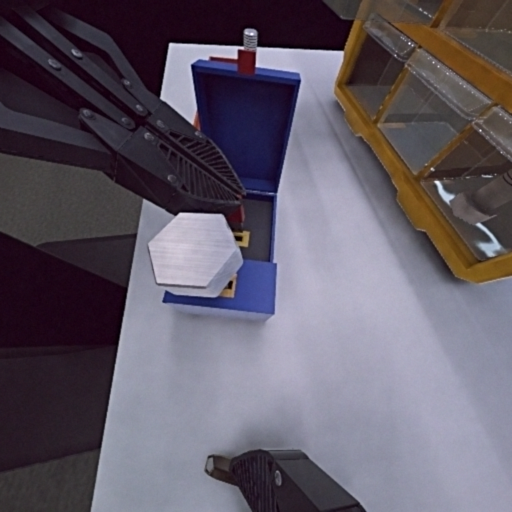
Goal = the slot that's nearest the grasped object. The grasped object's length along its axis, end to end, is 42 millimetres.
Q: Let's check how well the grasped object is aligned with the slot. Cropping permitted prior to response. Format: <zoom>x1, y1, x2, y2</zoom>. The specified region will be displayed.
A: <zoom>190, 180, 290, 280</zoom>
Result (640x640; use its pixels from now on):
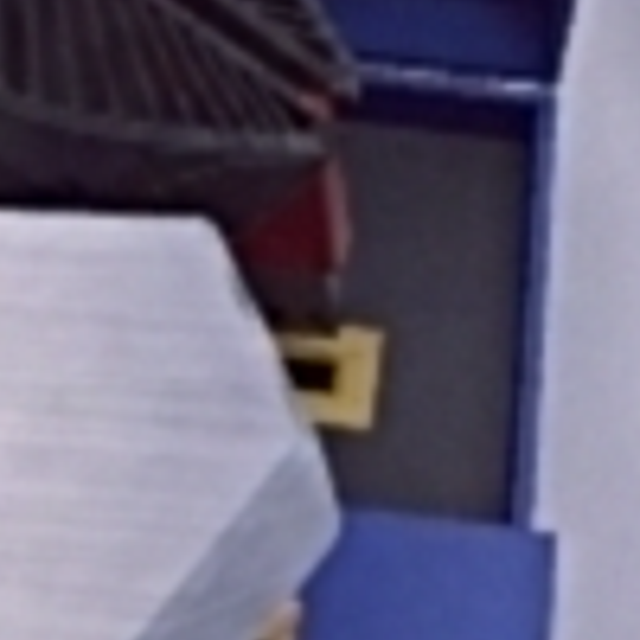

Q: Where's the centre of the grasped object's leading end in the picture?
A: (304, 325)

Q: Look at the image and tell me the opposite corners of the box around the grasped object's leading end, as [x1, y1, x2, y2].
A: [263, 309, 344, 342]

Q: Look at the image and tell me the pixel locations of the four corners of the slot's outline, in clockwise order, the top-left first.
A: (252, 342), (344, 353), (337, 395), (244, 384)

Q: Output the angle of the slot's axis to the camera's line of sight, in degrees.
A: 31

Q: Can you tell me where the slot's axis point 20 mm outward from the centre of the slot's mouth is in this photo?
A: (290, 295)

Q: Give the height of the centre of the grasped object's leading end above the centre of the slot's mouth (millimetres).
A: 12

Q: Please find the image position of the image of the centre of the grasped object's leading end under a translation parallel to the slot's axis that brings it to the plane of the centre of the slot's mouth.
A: (306, 368)

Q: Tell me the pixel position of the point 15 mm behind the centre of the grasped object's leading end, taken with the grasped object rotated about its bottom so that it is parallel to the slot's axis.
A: (301, 264)

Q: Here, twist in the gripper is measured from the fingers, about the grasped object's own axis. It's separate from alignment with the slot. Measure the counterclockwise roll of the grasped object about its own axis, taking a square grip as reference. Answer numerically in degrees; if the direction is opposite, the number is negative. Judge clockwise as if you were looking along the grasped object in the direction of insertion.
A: -1

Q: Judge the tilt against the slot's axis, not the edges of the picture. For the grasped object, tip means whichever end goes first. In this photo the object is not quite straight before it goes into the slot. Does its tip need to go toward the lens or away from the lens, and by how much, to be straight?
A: Away from the lens, 4°

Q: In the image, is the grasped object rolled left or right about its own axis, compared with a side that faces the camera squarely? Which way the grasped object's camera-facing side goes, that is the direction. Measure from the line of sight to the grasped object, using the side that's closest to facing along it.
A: left
